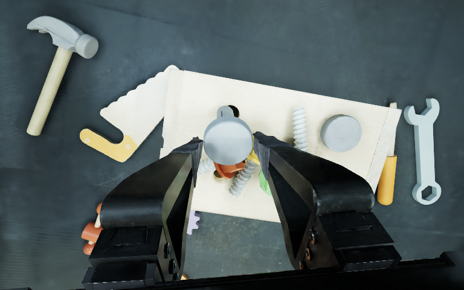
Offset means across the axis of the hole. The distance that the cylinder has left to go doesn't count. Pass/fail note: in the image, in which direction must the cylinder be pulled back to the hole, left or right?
Right

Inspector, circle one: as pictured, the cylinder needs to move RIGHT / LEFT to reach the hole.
Right

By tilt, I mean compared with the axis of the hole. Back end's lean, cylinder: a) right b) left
a

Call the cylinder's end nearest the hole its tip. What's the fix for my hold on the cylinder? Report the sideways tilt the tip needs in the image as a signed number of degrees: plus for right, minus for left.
3°

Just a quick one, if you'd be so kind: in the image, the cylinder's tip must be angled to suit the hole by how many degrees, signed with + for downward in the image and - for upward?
+17°

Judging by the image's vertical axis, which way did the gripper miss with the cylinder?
Up
